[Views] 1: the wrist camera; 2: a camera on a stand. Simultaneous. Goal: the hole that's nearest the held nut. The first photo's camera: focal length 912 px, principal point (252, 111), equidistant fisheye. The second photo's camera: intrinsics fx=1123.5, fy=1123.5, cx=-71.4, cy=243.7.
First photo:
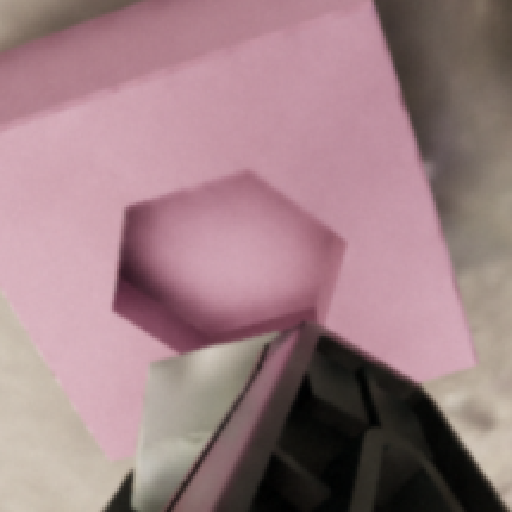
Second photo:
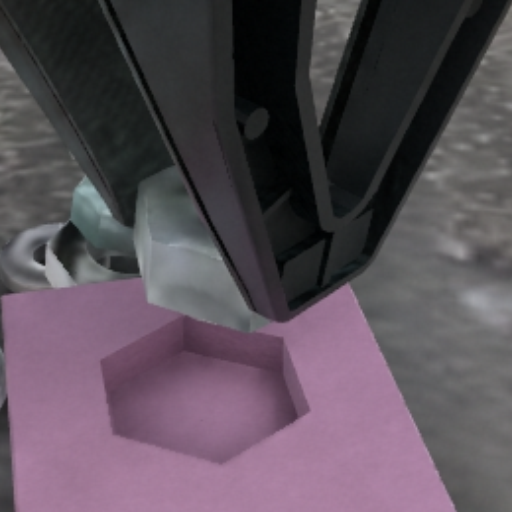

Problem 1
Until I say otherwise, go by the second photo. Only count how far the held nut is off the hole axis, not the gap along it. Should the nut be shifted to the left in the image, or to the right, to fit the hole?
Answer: It should be shifted to the left.
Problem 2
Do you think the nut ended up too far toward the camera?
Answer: No
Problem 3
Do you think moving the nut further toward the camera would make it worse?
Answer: No
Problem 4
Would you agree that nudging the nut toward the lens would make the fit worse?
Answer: No
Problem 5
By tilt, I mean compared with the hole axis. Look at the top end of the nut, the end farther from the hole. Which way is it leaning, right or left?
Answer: Right
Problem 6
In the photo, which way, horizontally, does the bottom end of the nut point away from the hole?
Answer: Left
